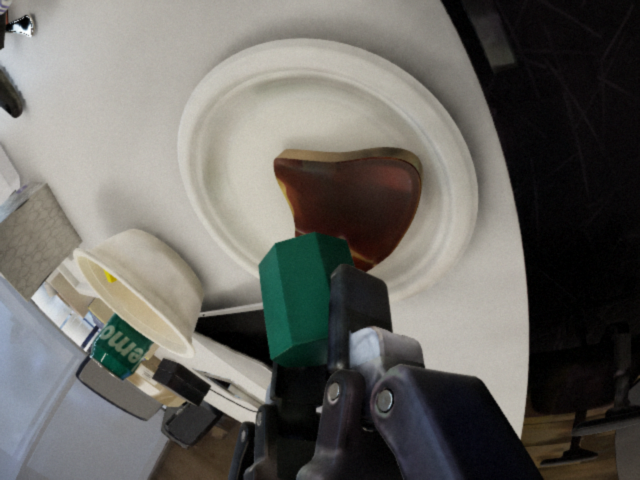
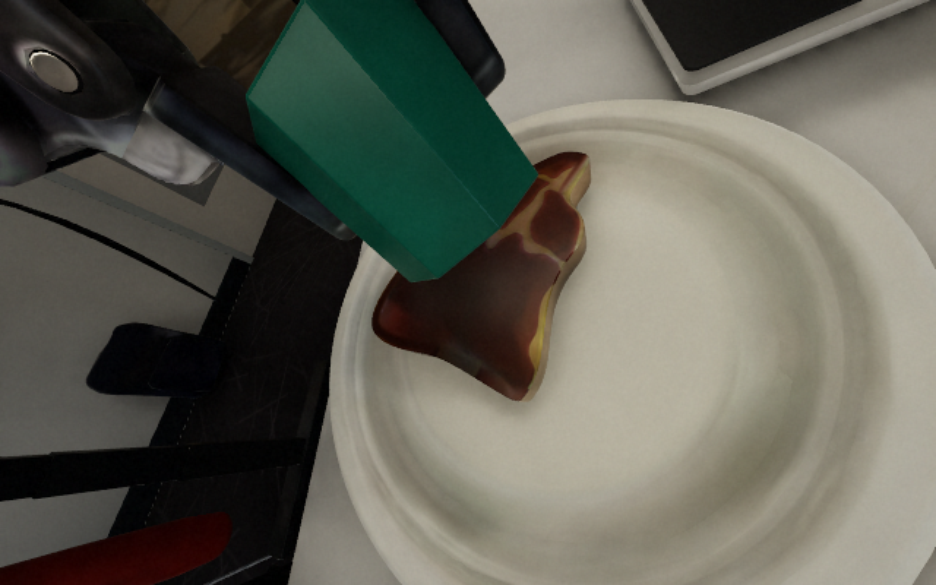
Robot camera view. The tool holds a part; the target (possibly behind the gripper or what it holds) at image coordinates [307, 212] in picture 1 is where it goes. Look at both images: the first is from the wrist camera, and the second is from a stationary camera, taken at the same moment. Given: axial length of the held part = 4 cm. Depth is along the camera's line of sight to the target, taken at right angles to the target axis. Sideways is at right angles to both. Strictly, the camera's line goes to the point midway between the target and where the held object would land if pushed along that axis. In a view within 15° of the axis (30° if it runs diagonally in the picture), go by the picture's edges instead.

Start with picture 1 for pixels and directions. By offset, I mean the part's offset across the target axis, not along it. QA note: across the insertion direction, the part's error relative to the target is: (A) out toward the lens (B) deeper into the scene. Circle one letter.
B

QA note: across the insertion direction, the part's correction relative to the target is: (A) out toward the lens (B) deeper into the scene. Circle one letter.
A

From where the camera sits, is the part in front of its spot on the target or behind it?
behind

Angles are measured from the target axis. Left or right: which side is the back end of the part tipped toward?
Right

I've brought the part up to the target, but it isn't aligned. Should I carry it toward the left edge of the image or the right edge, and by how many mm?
The left edge, 9.8 mm
